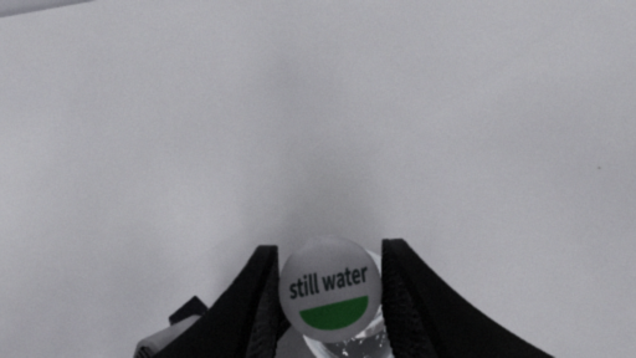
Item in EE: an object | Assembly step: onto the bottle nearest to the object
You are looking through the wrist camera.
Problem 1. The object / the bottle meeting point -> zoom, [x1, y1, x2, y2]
[260, 178, 440, 358]
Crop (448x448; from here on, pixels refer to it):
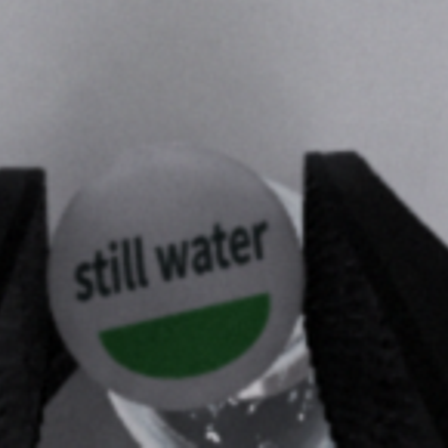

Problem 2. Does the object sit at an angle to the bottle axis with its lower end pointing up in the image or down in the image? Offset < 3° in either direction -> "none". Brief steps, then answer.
Lower end at [173, 264]
10 mm back along its center line: [175, 273]
If it were straight, that would be at [167, 250]
The difference has a component of 22.8 px down in the image
At about 8.46 px/mm, that's 22.8 / 8.46 = 2.7 mm
Its back end leans asin(2.7 / 10) = 16° that way, so its lower end points up in the image
Final answer: Up

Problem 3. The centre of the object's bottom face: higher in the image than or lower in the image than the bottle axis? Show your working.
Lower end at [173, 264], bottle at [234, 263]
Gap along the axis ≈ 5.5 mm
Pushed straight on, it lands at [176, 272]
Its miss has a component of 7.8 px down in the image
Scale that way ≈ 7.56 px/mm
Offset = 7.8 / 7.56 = 1.0 mm
Final answer: Lower

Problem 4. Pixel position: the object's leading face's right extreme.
[293, 261]
